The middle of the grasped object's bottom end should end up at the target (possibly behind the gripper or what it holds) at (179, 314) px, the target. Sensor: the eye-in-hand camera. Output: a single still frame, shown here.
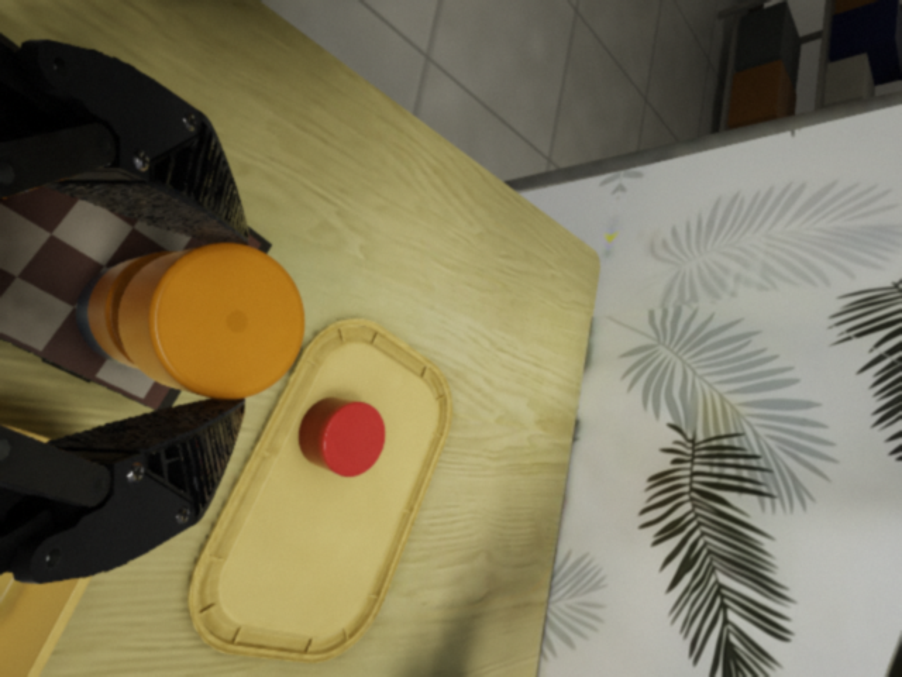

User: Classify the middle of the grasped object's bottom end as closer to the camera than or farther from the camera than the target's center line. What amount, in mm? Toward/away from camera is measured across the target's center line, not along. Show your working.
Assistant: Leading end at [195, 320], target at [179, 314]
Gap along the axis ≈ 27.8 mm
Pushed straight on, it lands at [172, 320]
Its miss has a component of 6.6 px closer to the camera
Scale that way ≈ 2.5 px/mm
Offset = 6.6 / 2.5 = 2.6 mm
Final answer: Closer, 2.6 mm
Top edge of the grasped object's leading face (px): [196, 252]
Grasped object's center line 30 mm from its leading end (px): [228, 321]
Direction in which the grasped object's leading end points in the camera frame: [-0.72, -0.03, 0.69]
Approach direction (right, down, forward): [-0.70, -0.04, 0.71]
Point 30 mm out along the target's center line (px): [204, 314]
